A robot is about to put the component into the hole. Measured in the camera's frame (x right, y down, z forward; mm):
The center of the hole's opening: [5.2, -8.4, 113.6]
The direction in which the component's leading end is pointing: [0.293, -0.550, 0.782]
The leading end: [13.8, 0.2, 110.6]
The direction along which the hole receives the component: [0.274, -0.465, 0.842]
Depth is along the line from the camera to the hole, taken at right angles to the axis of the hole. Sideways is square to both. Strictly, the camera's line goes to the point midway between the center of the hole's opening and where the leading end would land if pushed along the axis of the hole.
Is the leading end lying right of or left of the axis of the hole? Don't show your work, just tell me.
Right
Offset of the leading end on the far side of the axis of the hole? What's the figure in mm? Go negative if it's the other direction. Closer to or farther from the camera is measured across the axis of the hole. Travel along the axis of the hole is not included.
+2.3
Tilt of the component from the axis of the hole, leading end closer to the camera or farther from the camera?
Closer
